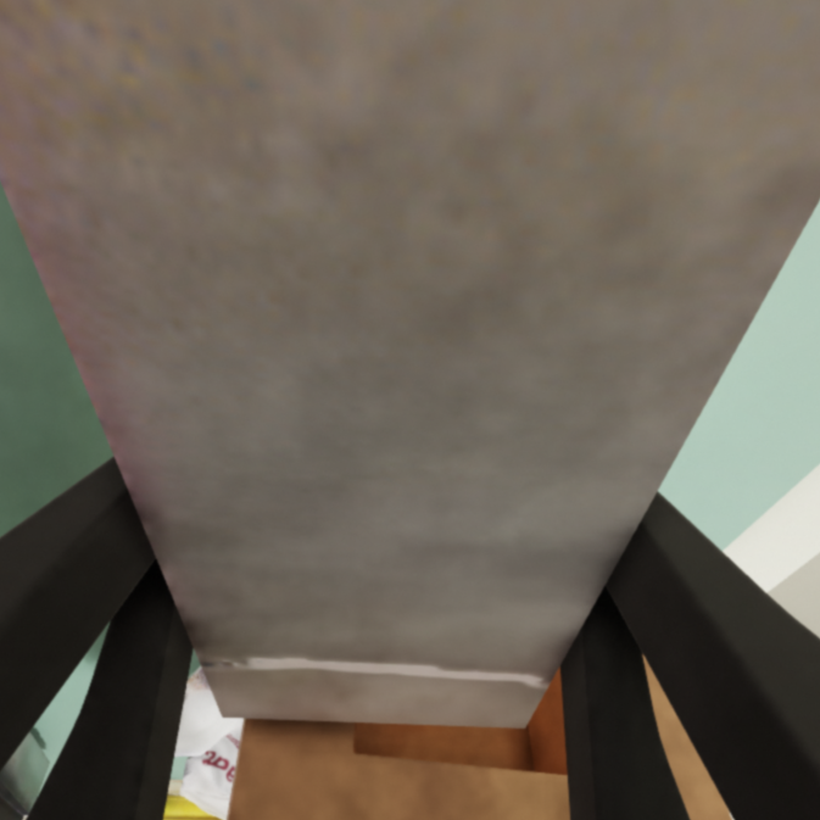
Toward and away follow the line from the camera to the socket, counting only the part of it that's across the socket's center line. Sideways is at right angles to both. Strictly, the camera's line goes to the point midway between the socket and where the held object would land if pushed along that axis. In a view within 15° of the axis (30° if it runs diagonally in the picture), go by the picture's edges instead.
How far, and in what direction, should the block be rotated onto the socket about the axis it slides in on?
2 degrees counterclockwise

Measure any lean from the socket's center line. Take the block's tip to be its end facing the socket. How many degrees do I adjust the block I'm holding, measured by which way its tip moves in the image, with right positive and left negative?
-12°

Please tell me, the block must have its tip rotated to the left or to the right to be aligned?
To the left.

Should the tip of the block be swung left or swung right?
It should be swung left.

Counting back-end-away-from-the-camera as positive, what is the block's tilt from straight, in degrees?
-9 degrees

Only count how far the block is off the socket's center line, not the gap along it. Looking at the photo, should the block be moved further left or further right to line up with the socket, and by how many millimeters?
Further right, 20.9 mm

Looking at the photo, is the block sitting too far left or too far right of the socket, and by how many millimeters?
Too far left, 20.9 mm

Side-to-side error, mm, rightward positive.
-20.9 mm
